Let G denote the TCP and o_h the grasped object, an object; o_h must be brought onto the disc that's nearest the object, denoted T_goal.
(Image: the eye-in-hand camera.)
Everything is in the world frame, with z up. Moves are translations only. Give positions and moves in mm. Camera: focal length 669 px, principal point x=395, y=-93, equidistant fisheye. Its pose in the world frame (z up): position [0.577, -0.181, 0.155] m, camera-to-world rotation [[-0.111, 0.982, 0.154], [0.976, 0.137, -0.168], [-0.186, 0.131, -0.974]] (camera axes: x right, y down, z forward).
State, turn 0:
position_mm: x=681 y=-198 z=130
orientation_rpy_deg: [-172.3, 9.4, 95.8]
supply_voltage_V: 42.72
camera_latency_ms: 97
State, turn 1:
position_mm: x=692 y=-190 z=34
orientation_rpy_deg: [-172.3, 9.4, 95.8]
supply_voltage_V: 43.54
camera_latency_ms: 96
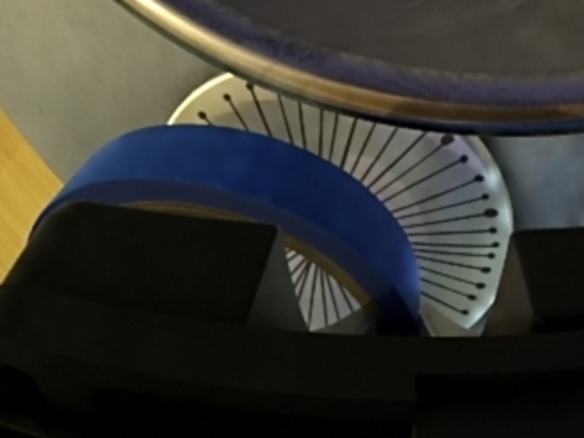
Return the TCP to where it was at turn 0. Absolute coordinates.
x=681 y=-198 z=130
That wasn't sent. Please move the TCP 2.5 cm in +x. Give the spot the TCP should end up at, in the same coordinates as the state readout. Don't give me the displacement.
x=717 y=-190 z=34
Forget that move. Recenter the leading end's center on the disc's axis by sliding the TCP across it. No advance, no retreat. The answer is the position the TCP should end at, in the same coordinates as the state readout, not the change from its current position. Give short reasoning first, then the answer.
Now at x=692 y=-190 z=34
Move by x=-4 y=16 z=0
x: 692 - 4 = 688
y: -190 + 16 = -174
z: 34 + 0 = 34
=> x=688 y=-174 z=34
